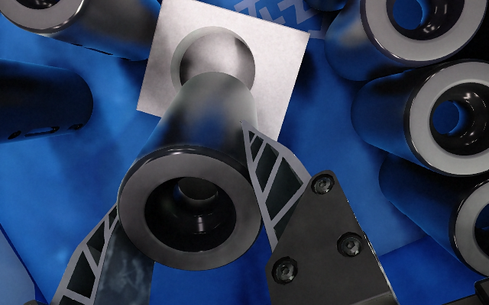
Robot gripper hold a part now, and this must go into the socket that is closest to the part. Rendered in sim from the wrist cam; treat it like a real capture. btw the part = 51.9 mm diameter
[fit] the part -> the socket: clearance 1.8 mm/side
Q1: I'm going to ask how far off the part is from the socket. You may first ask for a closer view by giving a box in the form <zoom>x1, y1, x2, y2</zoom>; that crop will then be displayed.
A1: <zoom>40, 0, 330, 290</zoom>
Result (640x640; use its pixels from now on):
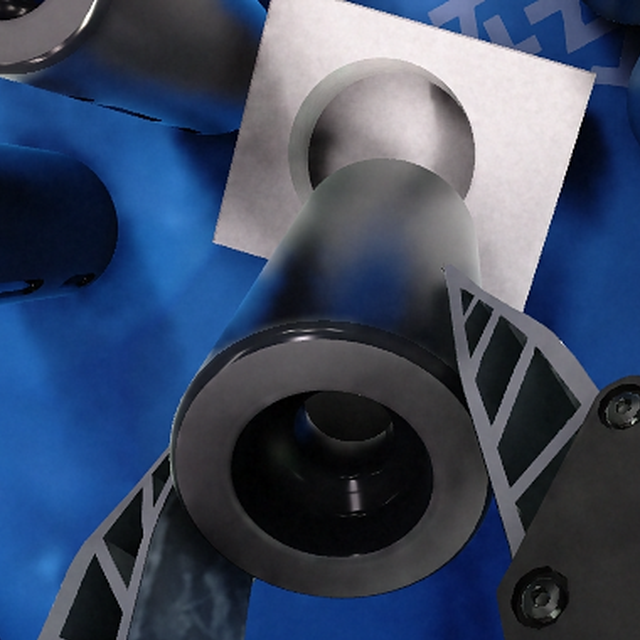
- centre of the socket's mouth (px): (380, 156)
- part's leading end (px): (387, 248)
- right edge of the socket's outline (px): (475, 155)
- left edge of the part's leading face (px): (296, 250)
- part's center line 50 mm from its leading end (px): (370, 318)
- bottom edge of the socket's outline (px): (382, 251)
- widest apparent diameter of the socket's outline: 193 px
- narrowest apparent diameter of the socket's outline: 186 px
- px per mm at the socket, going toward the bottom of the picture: 3.5
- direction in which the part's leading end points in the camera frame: [0.00, -0.43, 0.90]

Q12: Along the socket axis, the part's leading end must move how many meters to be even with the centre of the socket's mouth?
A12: Unclear when looking along the axis: probably 0.0000 to 0.0130 m. A side view would help.
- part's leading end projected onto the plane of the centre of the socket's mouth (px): (391, 247)

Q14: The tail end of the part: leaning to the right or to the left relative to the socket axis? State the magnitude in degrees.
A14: right, 4 deg

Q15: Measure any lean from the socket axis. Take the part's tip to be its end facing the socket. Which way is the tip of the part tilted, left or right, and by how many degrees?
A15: Left, 4 degrees

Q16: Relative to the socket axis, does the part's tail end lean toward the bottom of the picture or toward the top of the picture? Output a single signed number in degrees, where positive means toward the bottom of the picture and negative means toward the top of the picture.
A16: +17

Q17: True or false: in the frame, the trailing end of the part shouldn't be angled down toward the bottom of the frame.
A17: True

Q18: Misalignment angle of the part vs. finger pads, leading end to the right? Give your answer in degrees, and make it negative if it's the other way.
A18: -1

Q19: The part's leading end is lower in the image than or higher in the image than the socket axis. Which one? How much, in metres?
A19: lower, 0.0266 m

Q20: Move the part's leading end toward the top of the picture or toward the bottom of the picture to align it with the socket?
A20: up
